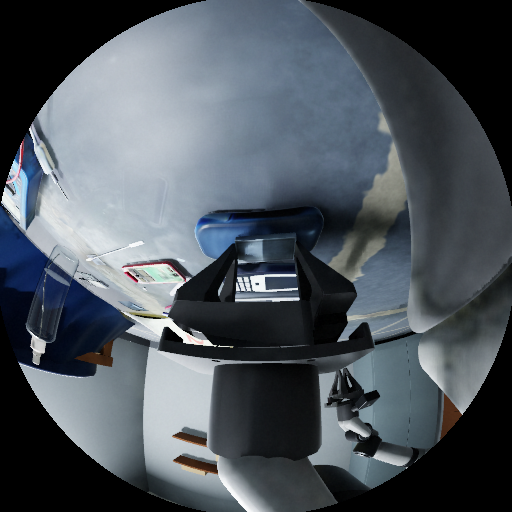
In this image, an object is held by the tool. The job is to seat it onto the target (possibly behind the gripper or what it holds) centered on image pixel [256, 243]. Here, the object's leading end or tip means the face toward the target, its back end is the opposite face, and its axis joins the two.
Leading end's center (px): (265, 246)
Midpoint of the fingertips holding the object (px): (265, 246)
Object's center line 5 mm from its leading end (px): (265, 250)
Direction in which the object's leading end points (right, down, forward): [0.03, -0.76, 0.64]
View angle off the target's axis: 52 deg
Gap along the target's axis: 3 mm
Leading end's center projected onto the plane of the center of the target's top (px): (265, 243)
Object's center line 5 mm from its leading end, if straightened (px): (265, 251)
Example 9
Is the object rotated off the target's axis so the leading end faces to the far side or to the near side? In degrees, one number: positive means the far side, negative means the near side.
+6
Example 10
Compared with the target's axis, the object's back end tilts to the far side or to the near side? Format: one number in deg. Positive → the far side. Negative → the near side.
-6
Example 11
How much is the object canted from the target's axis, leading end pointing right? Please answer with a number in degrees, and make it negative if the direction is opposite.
0
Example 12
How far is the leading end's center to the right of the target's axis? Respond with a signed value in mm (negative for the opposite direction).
+7
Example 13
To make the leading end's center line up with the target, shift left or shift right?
Left
